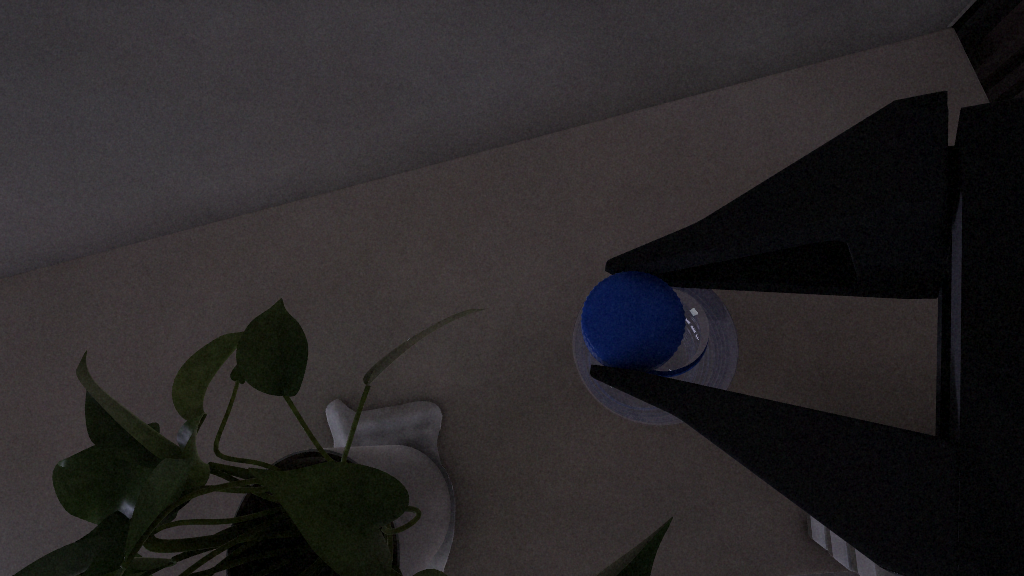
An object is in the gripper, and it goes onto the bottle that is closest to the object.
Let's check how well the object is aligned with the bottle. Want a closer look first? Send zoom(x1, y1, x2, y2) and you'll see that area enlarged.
zoom(500, 220, 800, 520)
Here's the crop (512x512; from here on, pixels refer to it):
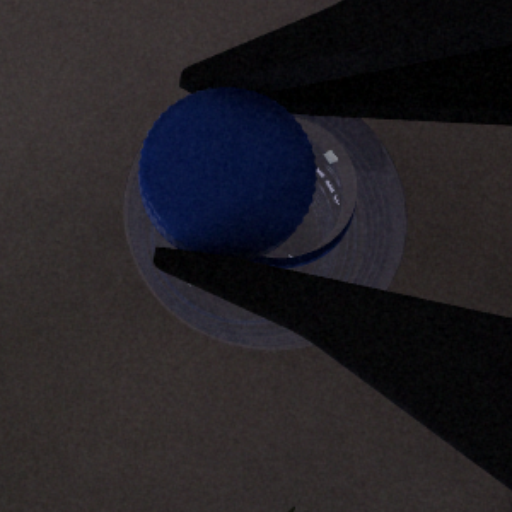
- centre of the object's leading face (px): [222, 179]
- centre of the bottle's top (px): [281, 184]
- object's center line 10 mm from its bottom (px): [225, 171]
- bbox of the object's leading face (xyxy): [139, 99, 309, 263]
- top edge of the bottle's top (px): [276, 115]
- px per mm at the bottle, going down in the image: 5.5
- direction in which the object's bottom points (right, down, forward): [0.21, 0.22, 0.95]
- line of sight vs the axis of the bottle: 9 degrees
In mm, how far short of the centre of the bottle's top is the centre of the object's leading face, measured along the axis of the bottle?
Can't tell exactly when looking along the axis: probably 0 to 15 mm. A side view would settle it.
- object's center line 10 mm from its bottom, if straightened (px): [224, 171]
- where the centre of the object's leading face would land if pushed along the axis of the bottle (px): [221, 182]
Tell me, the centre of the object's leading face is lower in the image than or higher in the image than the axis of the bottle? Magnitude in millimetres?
higher, 0.6 mm
